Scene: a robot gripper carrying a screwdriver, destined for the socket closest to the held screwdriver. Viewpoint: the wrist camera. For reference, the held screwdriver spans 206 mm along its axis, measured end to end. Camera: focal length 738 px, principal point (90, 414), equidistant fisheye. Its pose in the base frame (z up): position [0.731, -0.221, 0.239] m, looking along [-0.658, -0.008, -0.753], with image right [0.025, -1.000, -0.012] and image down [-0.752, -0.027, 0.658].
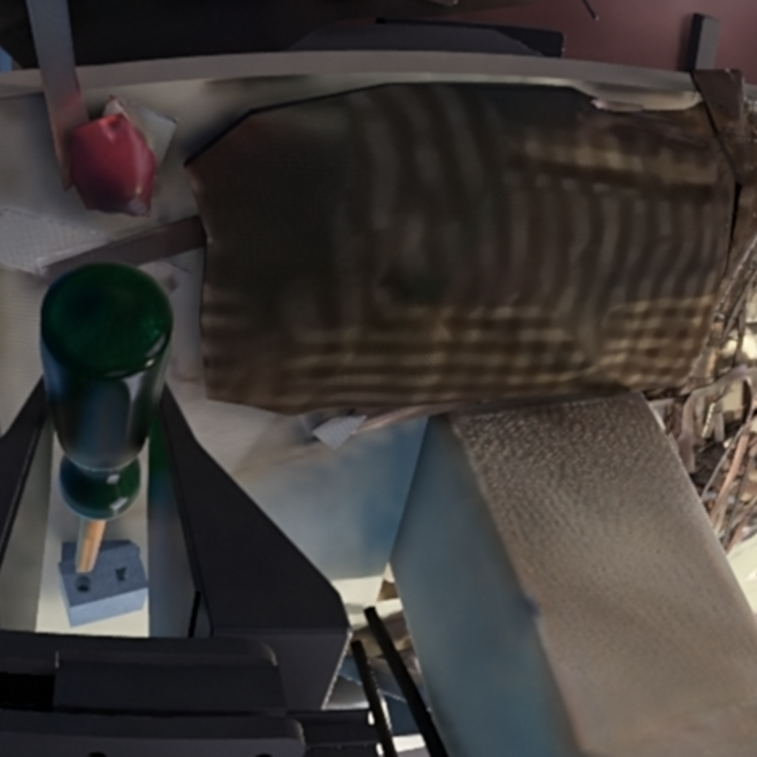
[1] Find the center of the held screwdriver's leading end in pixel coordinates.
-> (83, 570)

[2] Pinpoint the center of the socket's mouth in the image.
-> (82, 583)

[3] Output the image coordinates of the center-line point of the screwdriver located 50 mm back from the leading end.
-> (84, 541)

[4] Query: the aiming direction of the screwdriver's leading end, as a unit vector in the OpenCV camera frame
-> [-0.02, 0.41, 0.91]

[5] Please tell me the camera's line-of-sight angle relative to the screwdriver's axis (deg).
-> 12 degrees

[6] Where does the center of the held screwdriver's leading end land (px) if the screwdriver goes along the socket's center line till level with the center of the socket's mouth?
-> (83, 571)

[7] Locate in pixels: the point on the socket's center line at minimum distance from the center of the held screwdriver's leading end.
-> (82, 583)

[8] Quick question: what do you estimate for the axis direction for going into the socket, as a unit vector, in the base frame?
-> [-0.94, 0.00, -0.34]

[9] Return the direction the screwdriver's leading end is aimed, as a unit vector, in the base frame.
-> [-0.91, 0.00, -0.42]

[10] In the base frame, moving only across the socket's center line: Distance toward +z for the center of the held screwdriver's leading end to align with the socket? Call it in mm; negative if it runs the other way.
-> 5.2

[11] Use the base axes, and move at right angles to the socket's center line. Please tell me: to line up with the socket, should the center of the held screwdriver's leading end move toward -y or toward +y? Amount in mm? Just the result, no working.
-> 0.0 mm

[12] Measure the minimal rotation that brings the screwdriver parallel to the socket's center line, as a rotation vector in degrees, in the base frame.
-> [0, 5, 0]

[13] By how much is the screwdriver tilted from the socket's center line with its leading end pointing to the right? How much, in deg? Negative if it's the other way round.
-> 0

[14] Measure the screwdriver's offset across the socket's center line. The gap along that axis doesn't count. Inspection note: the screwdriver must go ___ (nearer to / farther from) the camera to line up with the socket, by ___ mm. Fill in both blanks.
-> Nearer to, 5.5 mm

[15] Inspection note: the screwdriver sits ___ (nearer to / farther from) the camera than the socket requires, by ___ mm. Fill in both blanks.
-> Farther from, 5.5 mm

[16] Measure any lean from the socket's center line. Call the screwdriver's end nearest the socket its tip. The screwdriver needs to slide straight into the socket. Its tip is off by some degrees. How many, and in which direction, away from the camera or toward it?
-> 5 degrees, away from the camera.
